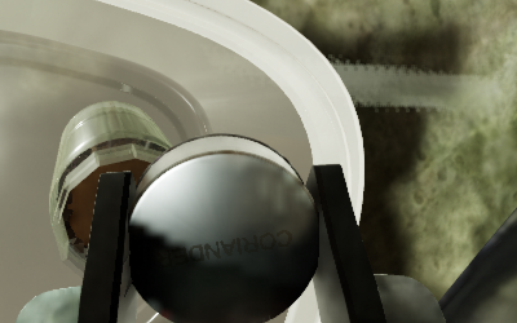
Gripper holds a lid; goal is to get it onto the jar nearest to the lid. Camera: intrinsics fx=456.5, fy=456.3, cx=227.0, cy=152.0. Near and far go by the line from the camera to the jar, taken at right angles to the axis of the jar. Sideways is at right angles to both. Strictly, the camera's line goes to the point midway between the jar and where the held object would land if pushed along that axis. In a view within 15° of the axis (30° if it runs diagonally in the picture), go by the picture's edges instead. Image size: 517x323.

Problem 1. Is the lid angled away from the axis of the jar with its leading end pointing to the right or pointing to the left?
right
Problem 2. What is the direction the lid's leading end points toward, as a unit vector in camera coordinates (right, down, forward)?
[-0.07, -0.26, 0.96]
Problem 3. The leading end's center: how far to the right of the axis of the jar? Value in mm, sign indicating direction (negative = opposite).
20
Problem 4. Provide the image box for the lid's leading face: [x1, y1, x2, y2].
[128, 132, 309, 301]
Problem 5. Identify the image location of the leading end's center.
[220, 221]
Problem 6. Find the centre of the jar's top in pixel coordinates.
[131, 224]
